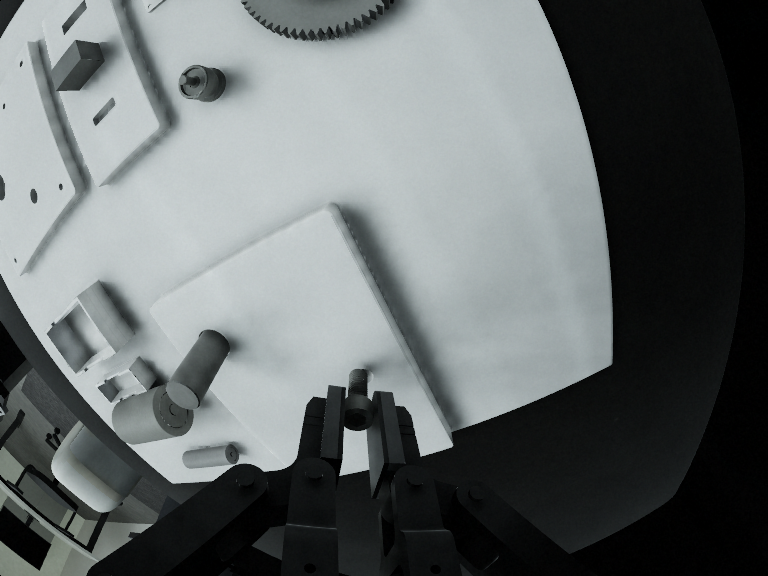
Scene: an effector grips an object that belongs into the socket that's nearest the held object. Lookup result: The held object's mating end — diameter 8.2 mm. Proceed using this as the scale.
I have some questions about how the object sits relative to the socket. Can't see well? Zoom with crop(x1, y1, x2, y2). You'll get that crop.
crop(300, 330, 410, 440)
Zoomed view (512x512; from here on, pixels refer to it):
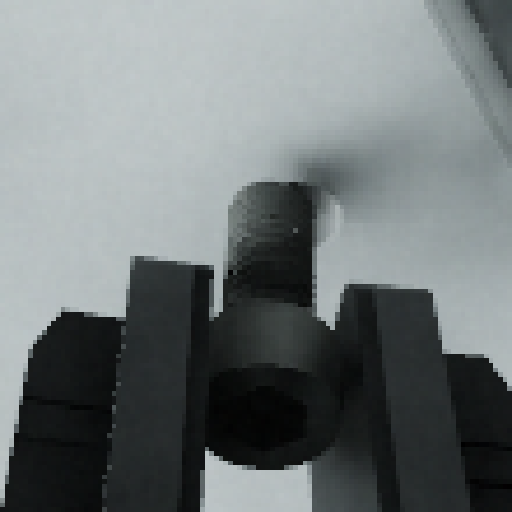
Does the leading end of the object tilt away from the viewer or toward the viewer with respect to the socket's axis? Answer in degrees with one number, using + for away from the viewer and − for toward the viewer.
4
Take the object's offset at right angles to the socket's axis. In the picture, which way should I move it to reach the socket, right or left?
right
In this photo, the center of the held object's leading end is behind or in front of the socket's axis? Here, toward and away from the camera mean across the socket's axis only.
In front
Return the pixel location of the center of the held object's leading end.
(271, 211)
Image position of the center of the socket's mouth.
(295, 217)
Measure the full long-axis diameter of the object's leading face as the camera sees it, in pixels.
86 px
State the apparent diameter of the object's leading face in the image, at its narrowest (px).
67 px
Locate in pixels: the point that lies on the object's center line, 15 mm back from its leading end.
(268, 314)
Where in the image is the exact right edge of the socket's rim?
(340, 220)
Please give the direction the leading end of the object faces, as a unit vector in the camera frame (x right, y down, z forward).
[-0.05, -0.38, 0.92]
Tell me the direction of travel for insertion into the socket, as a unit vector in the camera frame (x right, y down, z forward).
[-0.02, -0.45, 0.89]
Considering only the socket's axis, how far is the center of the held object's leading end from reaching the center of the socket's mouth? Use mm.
4.6 mm
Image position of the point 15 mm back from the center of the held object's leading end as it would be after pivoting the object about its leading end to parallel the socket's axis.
(263, 323)
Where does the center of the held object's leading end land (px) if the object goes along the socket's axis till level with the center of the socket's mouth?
(273, 180)
